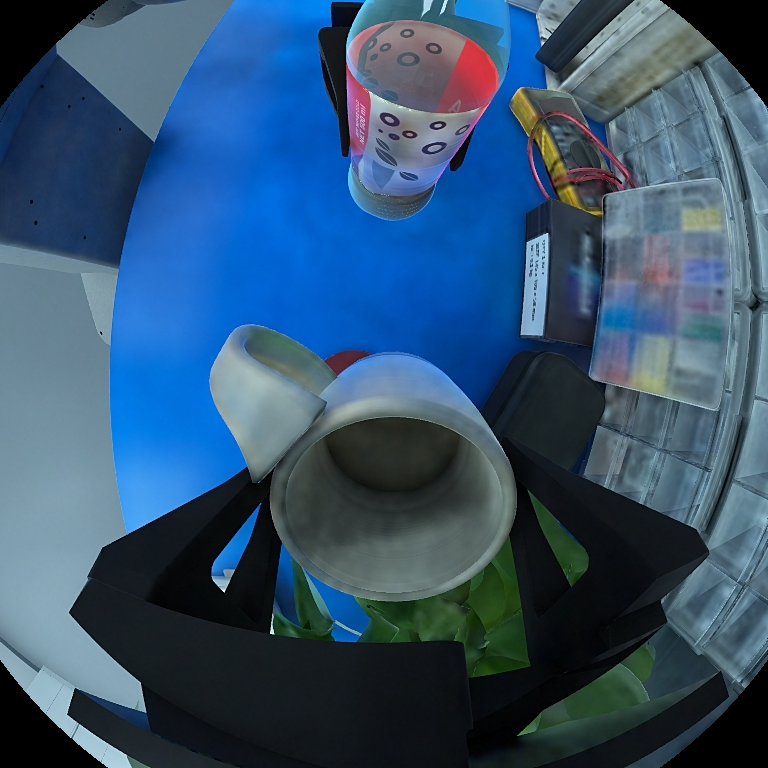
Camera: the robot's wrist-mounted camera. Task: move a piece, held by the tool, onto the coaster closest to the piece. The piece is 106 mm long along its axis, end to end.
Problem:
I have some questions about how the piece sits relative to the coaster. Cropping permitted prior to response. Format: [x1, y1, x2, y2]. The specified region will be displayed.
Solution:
[270, 330, 570, 630]
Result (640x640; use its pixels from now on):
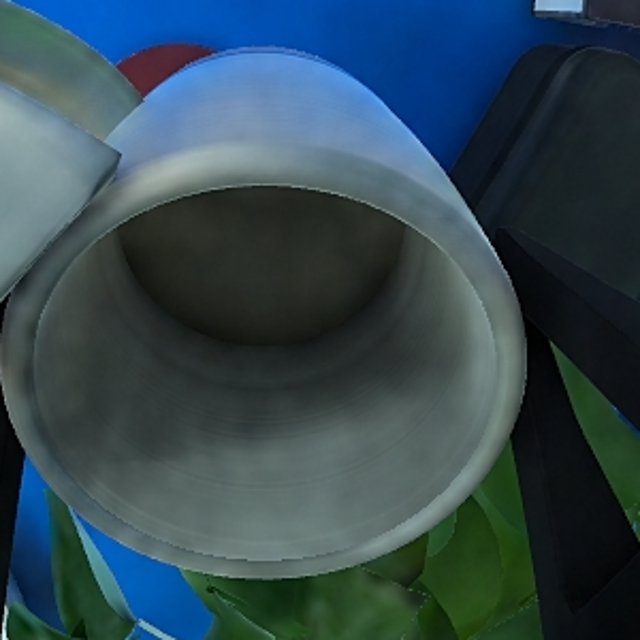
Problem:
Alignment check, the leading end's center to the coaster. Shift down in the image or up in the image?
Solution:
down
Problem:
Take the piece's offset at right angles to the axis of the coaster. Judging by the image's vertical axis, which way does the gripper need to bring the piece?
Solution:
Down
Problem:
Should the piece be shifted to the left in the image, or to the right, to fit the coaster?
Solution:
It should be shifted to the left.
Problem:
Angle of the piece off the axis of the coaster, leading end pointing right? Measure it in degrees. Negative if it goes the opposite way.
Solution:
6
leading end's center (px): (261, 195)
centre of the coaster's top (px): (178, 143)
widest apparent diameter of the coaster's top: 199 px
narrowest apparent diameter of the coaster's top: 194 px
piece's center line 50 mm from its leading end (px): (266, 267)
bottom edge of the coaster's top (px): (180, 239)
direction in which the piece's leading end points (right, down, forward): [0.00, -0.18, 0.98]
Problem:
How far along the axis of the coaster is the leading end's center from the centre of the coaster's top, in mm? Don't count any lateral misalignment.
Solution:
Unclear when looking along the axis: probably 108 to 140 mm. A look from the side would settle it.
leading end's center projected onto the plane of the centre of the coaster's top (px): (226, 120)
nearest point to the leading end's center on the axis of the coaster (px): (182, 231)
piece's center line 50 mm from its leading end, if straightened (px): (292, 261)
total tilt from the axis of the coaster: 6°
